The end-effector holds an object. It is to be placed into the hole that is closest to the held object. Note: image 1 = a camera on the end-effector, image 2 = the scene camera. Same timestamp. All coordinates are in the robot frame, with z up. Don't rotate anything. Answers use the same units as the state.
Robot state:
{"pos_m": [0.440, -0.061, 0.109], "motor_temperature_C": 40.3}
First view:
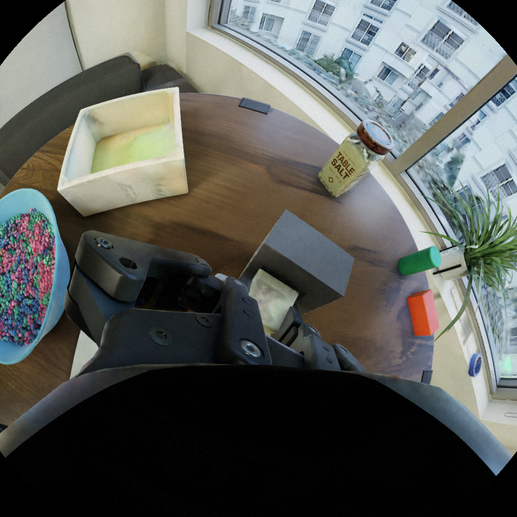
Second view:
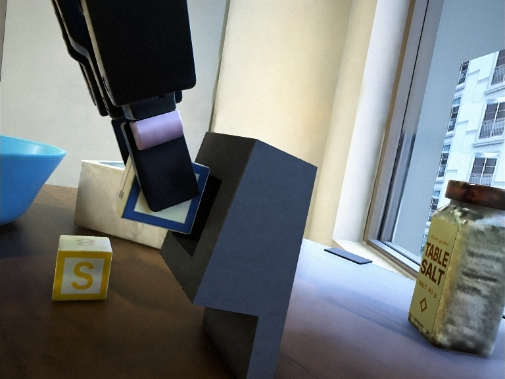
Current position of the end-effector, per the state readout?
[0.440, -0.061, 0.109]
